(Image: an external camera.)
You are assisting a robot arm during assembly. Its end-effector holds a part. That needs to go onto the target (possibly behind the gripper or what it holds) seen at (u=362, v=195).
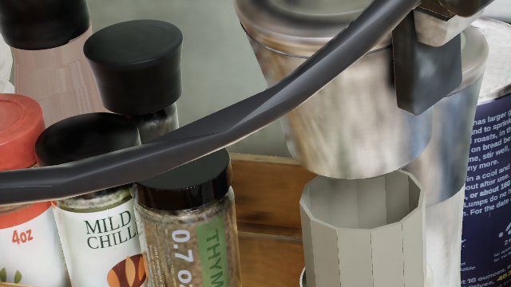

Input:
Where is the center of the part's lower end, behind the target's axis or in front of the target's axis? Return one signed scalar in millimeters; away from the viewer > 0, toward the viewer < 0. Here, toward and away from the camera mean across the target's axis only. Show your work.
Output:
Bottom at (359, 133), target at (362, 195)
Gap along the axis ≈ 25.0 mm
Pushed straight on, it lands at (362, 196)
Its miss has a component of 0.6 px toward the viewer
Scale that way ≈ 1.62 px/mm
Offset = 0.6 / 1.62 = 0.4 mm
=> -0.4

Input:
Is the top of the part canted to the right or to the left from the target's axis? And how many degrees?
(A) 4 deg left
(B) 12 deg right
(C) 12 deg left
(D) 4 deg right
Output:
A

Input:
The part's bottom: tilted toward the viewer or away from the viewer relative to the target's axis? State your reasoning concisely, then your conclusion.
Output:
If it were straight, the part would be seen about 59° from end-on
It's seen about 52° from end-on
Its top leans 59 - 52 = 7° toward the viewer, so its bottom points away from the viewer
=> Away

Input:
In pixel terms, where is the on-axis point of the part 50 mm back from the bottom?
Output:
(341, 5)

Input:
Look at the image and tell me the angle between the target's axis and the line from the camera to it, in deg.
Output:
56 deg

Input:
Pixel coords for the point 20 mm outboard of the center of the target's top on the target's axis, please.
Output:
(359, 145)

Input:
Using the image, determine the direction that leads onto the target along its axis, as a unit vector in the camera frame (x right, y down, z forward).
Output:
[0.09, 0.86, 0.51]

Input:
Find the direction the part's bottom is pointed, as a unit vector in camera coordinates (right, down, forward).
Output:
[0.16, 0.78, 0.61]

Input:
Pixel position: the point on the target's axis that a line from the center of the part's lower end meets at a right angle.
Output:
(358, 132)
